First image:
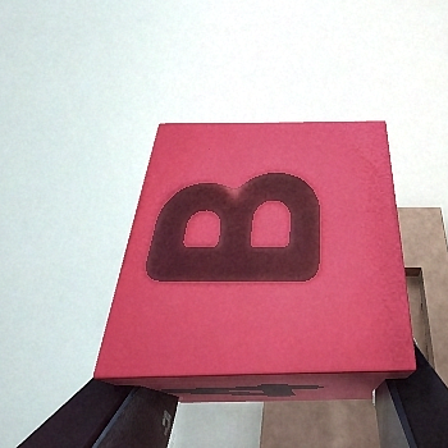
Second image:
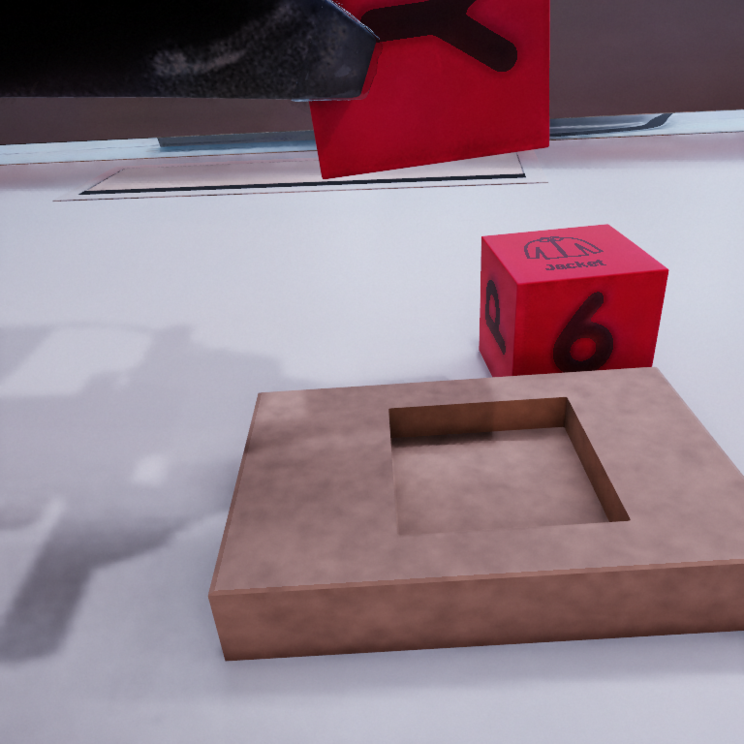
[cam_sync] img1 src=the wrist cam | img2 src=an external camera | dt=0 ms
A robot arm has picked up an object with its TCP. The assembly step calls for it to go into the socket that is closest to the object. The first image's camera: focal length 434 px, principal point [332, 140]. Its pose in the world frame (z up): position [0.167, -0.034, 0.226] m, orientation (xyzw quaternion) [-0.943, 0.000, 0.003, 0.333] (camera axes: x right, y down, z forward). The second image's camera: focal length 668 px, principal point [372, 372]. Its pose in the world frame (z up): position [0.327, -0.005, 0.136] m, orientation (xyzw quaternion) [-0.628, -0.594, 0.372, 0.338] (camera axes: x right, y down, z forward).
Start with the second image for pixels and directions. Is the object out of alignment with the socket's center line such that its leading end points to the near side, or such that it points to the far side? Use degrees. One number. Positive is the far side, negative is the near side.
1

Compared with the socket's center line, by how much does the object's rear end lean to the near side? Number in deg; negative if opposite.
1

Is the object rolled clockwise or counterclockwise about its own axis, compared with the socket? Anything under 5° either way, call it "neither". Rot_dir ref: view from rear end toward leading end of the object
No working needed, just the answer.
neither

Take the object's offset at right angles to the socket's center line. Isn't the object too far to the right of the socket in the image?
No

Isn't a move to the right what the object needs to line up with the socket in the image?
Yes

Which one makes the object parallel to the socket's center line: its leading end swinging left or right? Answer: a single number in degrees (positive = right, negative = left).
-4

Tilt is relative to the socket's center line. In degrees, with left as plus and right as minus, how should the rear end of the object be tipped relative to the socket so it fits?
-4°

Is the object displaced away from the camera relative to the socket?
Yes

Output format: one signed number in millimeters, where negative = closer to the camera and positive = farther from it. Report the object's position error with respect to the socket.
26
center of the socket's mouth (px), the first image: [367, 326]
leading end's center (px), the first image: [286, 298]
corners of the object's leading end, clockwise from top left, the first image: [209, 218], [369, 215], [383, 399], [180, 404]
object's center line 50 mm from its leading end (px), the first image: [265, 224]
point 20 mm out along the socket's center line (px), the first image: [369, 312]
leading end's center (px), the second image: [422, 140]
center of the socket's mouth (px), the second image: [493, 457]
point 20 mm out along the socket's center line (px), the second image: [495, 395]
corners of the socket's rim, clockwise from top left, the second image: [388, 408], [567, 396], [631, 521], [397, 535]
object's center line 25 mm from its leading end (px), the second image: [413, 30]
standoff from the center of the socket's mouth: 79 mm
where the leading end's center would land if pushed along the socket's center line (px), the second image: [429, 405]
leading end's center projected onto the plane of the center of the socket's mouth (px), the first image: [302, 362]

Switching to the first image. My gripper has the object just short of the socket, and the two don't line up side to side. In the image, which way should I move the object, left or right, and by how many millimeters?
Right, 28 mm

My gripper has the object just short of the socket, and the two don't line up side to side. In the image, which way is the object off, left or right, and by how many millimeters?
Left, 28 mm
